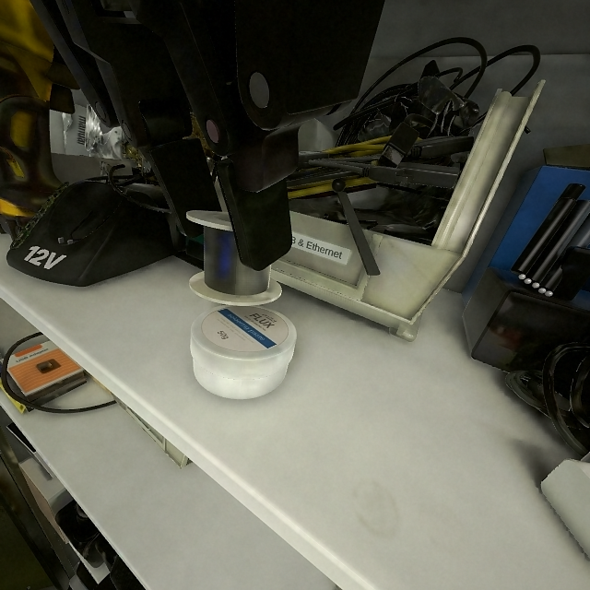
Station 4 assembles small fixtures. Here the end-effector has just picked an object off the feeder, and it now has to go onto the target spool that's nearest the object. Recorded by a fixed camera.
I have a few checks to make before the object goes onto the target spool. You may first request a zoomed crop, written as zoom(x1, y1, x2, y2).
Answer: zoom(90, 220, 350, 480)
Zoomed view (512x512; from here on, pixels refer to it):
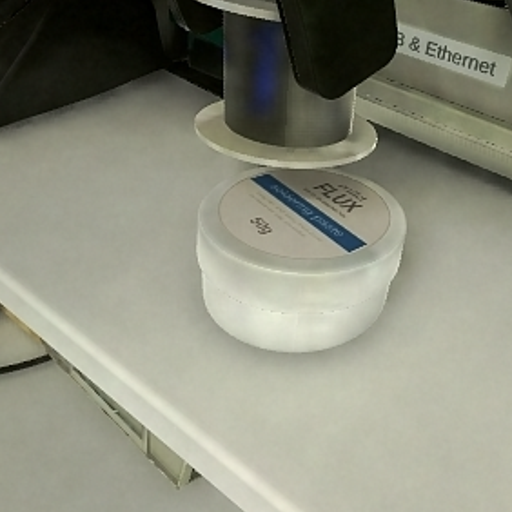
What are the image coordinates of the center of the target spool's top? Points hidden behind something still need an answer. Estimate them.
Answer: (308, 207)
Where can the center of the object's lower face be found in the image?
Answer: (289, 129)
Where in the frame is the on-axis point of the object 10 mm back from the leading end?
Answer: (292, 92)
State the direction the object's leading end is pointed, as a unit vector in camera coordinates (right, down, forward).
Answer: [-0.17, 0.90, 0.40]
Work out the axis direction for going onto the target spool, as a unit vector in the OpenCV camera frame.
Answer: [-0.17, 0.89, 0.42]
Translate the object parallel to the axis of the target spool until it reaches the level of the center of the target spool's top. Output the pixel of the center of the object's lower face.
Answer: (282, 220)
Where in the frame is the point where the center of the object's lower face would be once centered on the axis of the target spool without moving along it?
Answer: (317, 121)
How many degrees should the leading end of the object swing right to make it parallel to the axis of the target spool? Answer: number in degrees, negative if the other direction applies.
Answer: 0
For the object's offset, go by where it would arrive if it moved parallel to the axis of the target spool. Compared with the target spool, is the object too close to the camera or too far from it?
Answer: Too close
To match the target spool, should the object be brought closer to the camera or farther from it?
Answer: Farther
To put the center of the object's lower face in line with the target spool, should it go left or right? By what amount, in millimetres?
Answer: 7.0 mm right
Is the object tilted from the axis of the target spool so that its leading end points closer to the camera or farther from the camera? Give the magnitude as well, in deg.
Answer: 1 degree closer
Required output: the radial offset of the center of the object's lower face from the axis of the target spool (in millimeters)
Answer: 10.0
